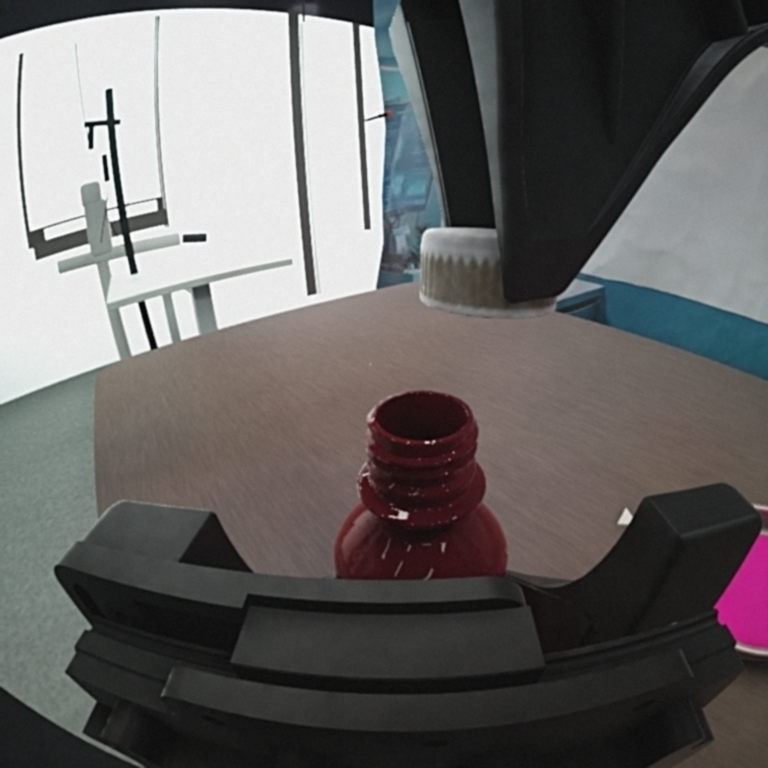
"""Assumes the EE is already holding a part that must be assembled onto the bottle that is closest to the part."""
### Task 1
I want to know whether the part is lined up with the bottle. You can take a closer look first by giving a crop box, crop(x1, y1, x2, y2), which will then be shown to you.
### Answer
crop(300, 120, 650, 470)
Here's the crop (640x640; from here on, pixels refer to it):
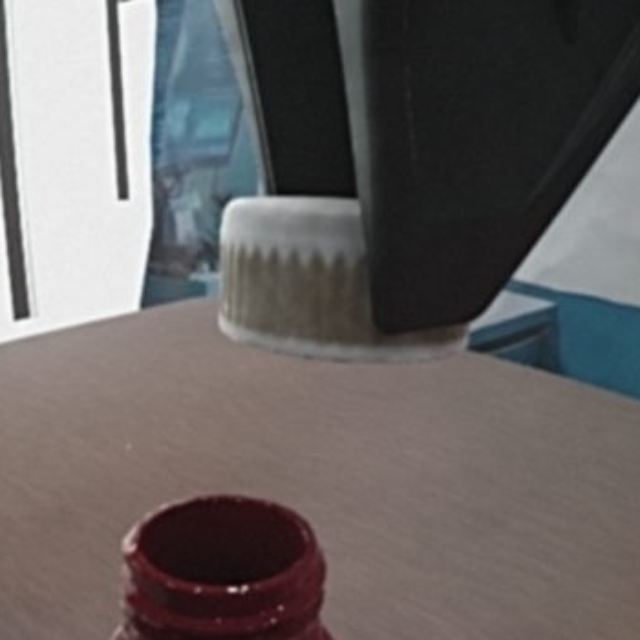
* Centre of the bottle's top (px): (223, 537)
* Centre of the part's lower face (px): (343, 329)
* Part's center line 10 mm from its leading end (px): (347, 247)
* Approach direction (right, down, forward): [0.05, 0.89, 0.45]
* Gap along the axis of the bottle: 25.4 mm
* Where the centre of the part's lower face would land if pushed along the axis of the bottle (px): (333, 514)
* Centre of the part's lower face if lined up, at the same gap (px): (220, 342)
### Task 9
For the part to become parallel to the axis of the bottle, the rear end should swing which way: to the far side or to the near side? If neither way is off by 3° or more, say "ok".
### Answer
ok
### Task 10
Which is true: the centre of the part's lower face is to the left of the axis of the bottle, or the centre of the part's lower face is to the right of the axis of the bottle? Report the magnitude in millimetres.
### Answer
14.4 mm right
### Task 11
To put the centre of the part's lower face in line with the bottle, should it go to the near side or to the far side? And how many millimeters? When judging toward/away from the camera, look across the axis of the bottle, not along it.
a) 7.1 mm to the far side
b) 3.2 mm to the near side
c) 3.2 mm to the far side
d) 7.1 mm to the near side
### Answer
d
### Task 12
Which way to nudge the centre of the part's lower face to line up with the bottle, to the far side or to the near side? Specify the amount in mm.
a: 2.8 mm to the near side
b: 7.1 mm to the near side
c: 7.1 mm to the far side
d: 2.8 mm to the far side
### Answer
b
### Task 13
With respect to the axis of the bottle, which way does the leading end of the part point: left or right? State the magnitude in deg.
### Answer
1° left
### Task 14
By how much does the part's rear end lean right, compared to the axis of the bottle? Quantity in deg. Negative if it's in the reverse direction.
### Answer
+1
